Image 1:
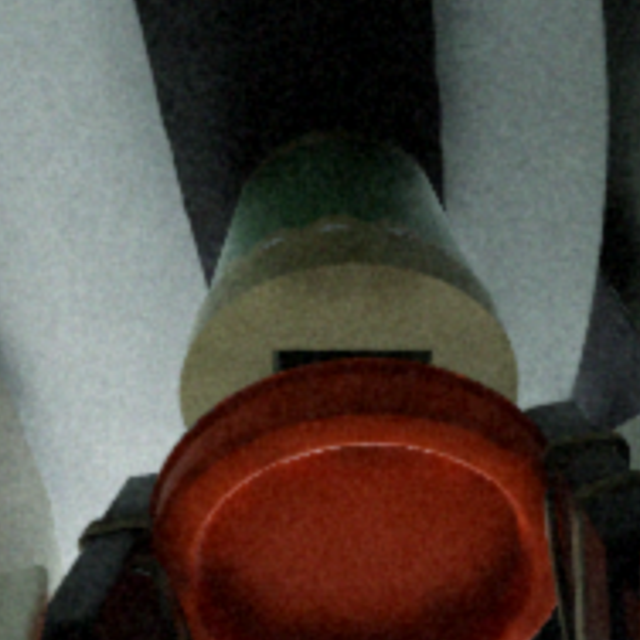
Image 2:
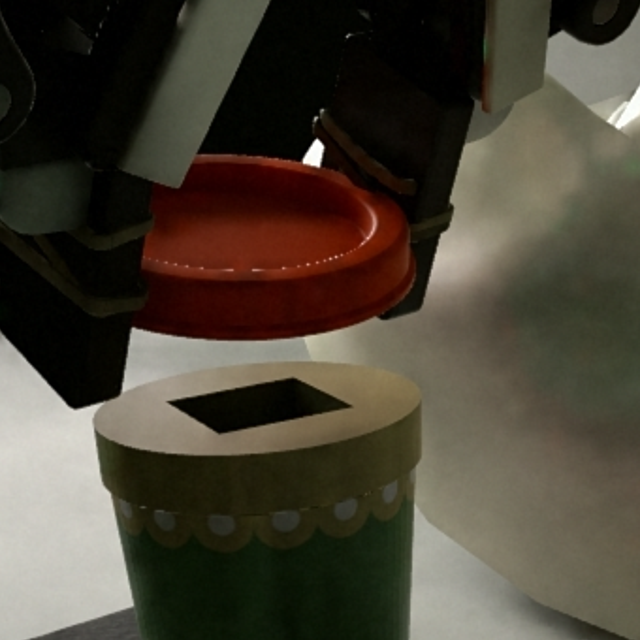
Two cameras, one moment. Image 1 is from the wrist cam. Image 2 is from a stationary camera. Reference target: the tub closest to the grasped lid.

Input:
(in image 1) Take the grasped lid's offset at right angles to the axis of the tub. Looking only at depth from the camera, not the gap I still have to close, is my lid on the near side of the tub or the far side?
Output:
It's on the far side.
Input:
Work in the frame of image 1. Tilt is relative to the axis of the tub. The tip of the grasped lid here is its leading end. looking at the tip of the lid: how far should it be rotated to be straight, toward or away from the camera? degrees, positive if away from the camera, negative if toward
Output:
-13°
